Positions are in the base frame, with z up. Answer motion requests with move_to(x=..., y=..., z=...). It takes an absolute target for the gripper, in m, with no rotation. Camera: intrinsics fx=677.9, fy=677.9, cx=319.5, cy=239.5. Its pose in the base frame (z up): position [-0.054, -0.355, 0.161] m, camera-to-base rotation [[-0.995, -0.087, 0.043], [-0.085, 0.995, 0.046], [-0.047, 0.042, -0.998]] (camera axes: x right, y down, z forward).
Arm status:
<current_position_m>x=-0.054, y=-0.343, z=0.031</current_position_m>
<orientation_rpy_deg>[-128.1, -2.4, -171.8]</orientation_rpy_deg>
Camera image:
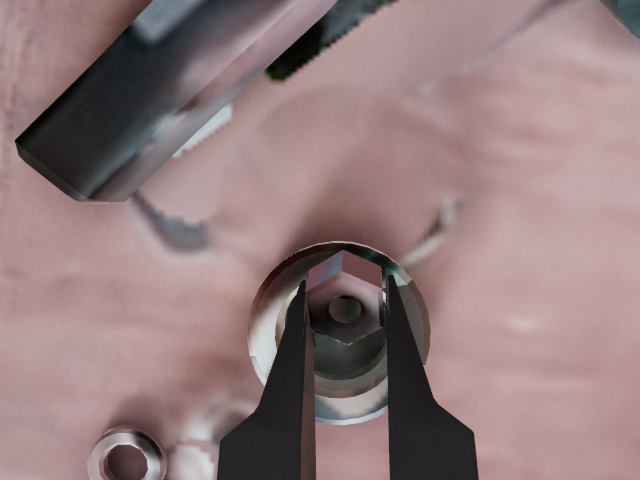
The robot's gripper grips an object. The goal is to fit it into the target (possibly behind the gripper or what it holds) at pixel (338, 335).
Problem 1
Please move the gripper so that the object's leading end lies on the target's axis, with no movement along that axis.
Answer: move_to(x=-0.053, y=-0.332, z=0.031)
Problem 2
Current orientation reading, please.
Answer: [-128.1, -2.4, -171.8]
